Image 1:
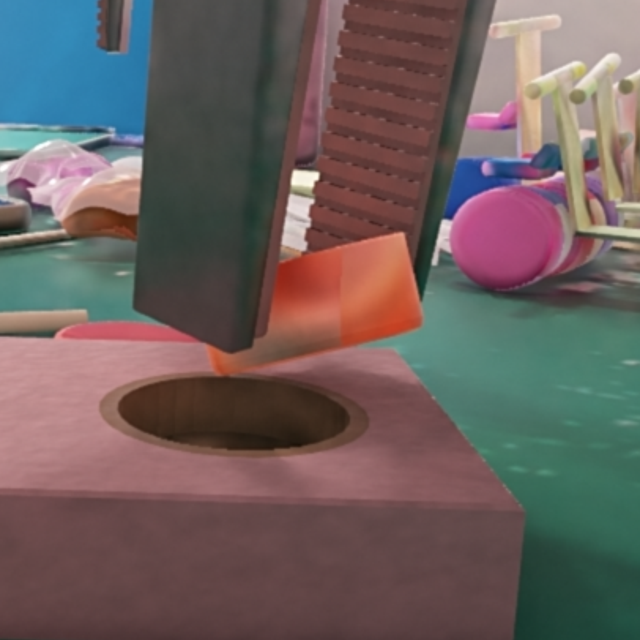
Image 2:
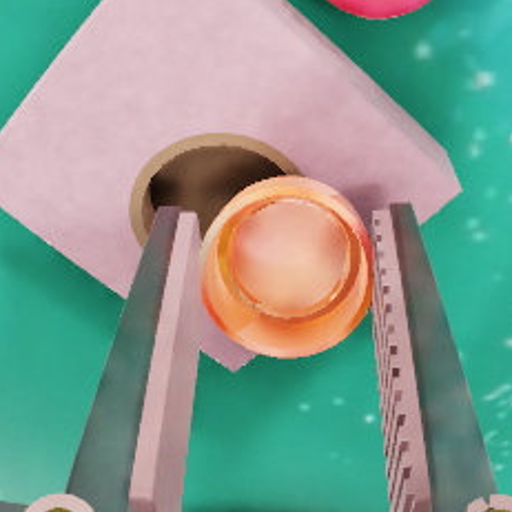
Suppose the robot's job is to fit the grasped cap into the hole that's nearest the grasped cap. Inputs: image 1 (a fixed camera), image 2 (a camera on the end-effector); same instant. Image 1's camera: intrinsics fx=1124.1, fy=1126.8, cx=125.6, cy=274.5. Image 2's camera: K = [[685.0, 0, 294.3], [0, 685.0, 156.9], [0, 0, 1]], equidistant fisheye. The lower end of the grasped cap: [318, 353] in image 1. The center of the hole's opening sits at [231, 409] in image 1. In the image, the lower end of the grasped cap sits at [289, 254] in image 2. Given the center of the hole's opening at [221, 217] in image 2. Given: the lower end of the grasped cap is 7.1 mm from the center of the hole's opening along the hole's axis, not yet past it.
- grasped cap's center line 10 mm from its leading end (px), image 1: [302, 288]
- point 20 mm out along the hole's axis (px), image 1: [237, 275]
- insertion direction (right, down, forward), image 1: [-0.02, 0.98, 0.19]
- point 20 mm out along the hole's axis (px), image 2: [212, 276]
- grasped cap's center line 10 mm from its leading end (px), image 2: [288, 267]
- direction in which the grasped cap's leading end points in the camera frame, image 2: [0.00, -0.10, 1.00]
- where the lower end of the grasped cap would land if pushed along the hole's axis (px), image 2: [289, 235]
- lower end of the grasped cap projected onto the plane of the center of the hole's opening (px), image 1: [315, 398]

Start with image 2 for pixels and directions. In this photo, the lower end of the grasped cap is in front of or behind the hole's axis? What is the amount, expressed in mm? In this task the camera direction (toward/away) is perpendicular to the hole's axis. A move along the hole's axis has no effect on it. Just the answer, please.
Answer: 2.9 mm behind

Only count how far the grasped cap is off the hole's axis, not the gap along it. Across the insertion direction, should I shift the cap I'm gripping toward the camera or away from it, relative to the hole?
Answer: I should shift it toward the camera.

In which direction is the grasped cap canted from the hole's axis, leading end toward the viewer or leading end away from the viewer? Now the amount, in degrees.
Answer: 22.0° away

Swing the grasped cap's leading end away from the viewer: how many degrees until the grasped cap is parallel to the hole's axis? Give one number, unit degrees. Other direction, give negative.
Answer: -22.0

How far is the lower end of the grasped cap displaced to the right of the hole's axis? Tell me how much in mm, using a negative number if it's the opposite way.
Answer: 14.4

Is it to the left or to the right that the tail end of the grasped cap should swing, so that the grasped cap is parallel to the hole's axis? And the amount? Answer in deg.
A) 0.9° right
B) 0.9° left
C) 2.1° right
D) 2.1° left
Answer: C

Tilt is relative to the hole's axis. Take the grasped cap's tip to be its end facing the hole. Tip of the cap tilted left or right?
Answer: Right
